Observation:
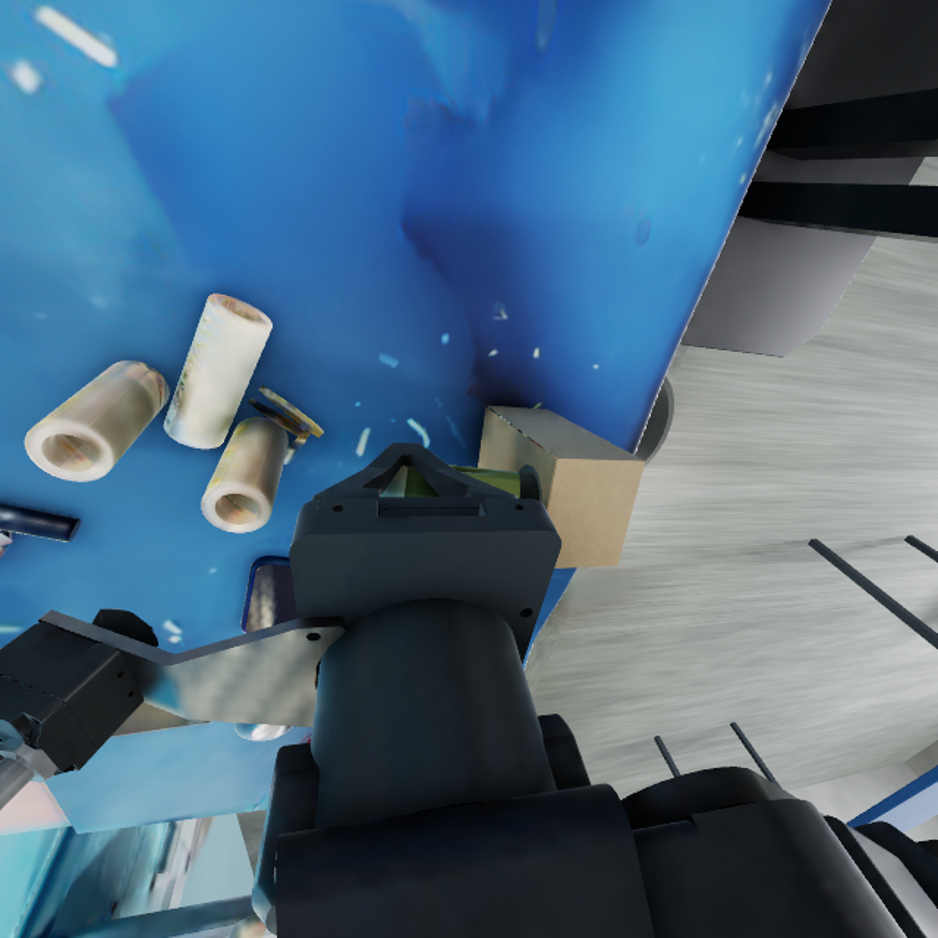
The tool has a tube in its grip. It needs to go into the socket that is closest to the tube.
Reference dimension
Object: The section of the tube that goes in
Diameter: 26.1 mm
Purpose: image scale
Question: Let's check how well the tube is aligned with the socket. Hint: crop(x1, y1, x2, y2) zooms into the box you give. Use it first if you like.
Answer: crop(380, 440, 600, 660)
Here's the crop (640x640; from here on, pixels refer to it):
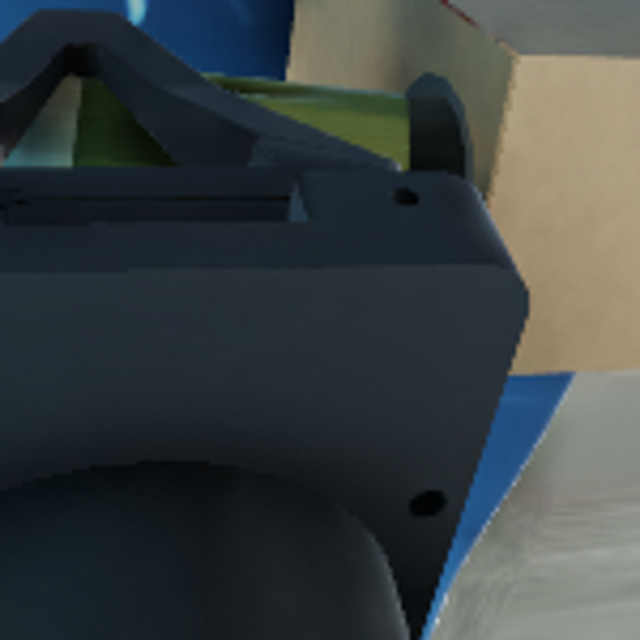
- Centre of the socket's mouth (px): (428, 175)
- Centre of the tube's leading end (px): (393, 173)
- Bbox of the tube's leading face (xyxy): [378, 94, 409, 253]
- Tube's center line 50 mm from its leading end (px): (81, 142)
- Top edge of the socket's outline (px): (427, 87)
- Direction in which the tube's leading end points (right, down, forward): [0.99, 0.10, 0.05]
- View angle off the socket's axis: 66°
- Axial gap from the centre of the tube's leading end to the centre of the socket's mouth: 3 mm
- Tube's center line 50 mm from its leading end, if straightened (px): (81, 173)
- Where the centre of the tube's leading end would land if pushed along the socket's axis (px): (411, 173)
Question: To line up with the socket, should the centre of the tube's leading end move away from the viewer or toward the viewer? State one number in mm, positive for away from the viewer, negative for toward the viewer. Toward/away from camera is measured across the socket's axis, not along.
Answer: -7
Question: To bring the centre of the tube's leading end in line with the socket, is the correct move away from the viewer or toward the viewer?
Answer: Toward
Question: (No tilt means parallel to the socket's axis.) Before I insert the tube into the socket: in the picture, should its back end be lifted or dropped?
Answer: Dropped
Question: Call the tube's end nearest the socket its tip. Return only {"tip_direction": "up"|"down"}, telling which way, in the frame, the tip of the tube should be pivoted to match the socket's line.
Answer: {"tip_direction": "up"}
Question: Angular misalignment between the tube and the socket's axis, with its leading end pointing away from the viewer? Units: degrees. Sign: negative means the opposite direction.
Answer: -13
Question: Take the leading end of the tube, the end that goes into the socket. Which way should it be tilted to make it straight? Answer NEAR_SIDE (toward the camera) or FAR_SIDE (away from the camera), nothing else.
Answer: FAR_SIDE
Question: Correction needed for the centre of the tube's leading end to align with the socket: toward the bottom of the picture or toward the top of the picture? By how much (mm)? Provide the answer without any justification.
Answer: 0 mm
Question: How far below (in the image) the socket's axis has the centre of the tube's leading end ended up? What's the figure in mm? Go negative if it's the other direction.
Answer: 0
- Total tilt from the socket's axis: 14°
